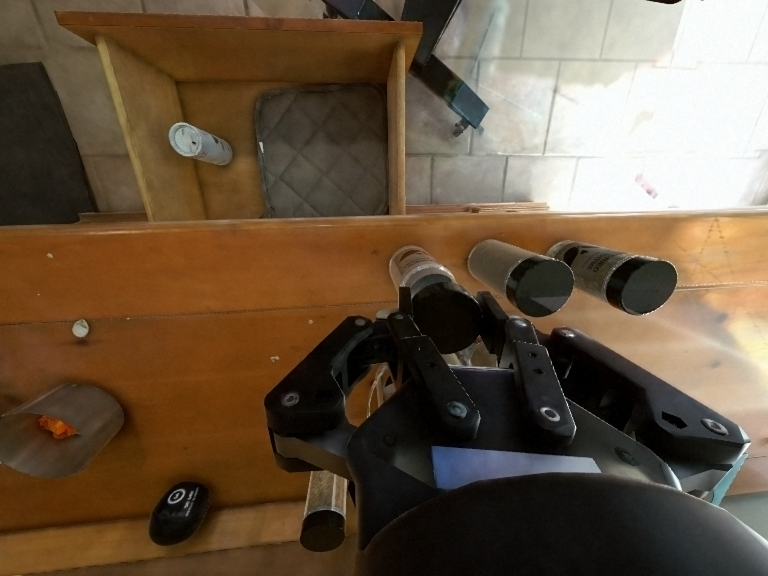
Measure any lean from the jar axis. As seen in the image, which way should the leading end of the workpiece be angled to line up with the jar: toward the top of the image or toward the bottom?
bottom
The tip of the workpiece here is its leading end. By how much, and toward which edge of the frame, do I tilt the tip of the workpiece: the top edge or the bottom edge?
4° toward the bottom edge
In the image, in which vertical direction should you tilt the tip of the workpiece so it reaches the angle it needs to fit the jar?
Down
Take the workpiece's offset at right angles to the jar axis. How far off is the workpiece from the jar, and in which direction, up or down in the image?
2 mm down
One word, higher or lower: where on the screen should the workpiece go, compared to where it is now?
higher
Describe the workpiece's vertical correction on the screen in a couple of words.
Move it up
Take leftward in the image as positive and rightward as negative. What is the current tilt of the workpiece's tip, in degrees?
-8°
